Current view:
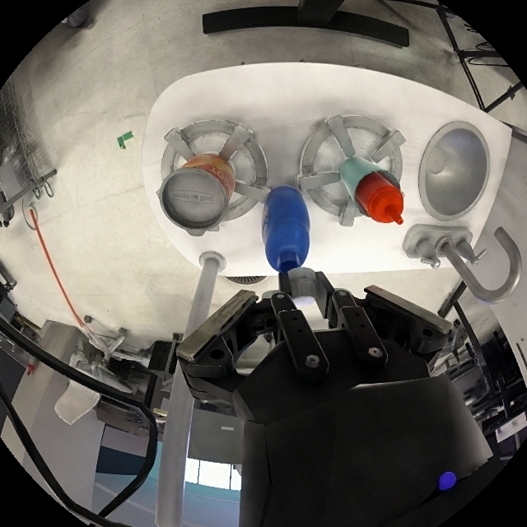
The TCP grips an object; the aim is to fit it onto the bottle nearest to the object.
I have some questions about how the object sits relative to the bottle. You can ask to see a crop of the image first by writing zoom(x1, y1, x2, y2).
zoom(230, 220, 330, 320)
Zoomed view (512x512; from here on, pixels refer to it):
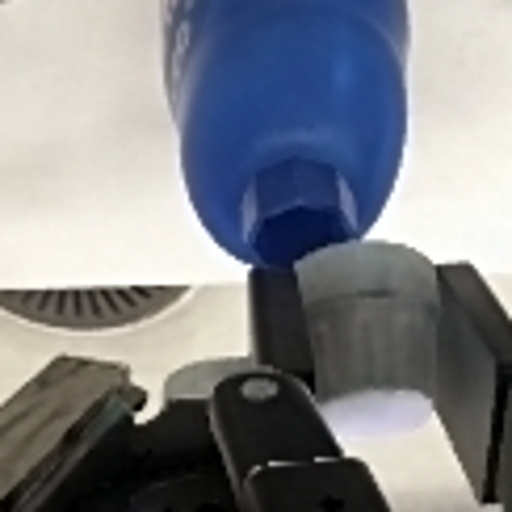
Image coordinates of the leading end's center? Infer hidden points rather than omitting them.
(359, 280)
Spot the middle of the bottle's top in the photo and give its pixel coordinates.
(301, 242)
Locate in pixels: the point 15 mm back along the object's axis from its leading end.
(368, 366)
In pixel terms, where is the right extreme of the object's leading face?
(436, 272)
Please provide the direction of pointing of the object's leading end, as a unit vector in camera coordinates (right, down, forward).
[-0.01, -0.83, 0.56]
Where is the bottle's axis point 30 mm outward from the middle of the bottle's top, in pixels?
(311, 378)
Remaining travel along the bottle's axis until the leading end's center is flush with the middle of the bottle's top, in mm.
13.9 mm
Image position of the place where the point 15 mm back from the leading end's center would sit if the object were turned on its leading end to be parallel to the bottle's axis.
(368, 351)
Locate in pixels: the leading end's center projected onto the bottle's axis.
(305, 301)
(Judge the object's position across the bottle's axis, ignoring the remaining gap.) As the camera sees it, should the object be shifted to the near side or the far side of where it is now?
the far side
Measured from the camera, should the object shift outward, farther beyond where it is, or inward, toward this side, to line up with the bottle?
Outward
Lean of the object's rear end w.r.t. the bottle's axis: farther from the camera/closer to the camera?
farther
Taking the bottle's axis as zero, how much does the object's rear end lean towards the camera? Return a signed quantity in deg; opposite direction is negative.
-15
